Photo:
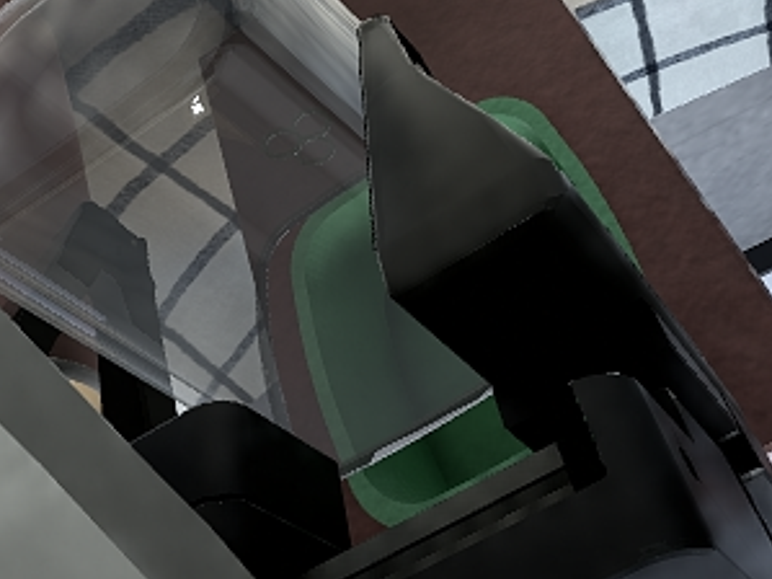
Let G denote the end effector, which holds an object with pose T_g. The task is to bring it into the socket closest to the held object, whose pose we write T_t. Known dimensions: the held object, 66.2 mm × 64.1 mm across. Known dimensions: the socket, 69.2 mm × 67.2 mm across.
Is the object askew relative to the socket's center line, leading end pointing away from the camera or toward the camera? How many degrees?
Toward, 7°
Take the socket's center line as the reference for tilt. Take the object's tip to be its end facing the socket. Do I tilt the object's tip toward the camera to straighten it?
No.
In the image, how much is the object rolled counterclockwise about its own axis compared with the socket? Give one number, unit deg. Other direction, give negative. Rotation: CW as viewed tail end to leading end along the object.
1
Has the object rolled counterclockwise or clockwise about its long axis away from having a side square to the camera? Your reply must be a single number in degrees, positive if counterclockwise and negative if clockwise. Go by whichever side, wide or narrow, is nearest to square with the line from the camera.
-29
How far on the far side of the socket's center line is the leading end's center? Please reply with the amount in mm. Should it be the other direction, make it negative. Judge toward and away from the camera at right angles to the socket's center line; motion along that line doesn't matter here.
8.9
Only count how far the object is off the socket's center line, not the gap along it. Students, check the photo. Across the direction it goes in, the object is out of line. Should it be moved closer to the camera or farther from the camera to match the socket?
Closer
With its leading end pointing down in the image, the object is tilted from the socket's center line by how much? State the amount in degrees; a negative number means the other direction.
8
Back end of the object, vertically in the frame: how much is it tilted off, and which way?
8°, up
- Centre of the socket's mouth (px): [452, 292]
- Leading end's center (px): [389, 286]
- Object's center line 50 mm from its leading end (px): [243, 170]
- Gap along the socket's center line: 9.6 mm
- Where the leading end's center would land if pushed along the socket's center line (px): [410, 296]
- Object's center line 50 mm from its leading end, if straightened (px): [244, 216]
